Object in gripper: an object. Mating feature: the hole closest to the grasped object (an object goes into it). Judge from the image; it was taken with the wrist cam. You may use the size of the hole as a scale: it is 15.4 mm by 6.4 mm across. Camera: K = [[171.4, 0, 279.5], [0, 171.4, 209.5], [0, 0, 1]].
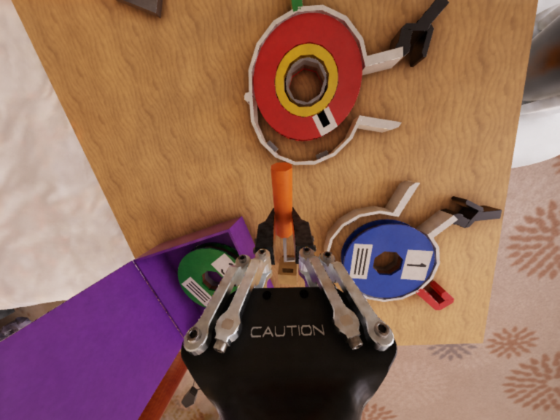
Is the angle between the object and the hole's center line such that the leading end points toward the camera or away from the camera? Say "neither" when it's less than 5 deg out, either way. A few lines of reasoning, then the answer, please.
Leading end at [289, 260]
50 mm back along its center line: [288, 232]
If it were straight, that would be at [288, 230]
The difference has a component of 1.3 px toward the camera
At about 0.64 px/mm, that's 1.3 / 0.64 = 2.0 mm
Its rear end leans asin(2.0 / 50) = 2° that way, so its leading end points away from the camera
Answer: neither

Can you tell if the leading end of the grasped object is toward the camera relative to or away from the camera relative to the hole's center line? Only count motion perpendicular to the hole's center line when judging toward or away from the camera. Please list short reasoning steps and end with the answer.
Leading end at [289, 260], hole at [287, 270]
Gap along the axis ≈ 25.7 mm
Pushed straight in, it lands at [289, 272]
Its miss has a component of 2.0 px toward the camera
Scale that way ≈ 0.65 px/mm
Offset = 2.0 / 0.65 = 3.1 mm
Answer: Toward

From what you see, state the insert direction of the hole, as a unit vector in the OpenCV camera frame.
[0.06, 0.81, 0.59]

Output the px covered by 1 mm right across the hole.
0.7

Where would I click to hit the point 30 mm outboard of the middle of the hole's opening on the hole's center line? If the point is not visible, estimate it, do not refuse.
[286, 256]

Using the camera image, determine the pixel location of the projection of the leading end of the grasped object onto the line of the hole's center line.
[287, 258]
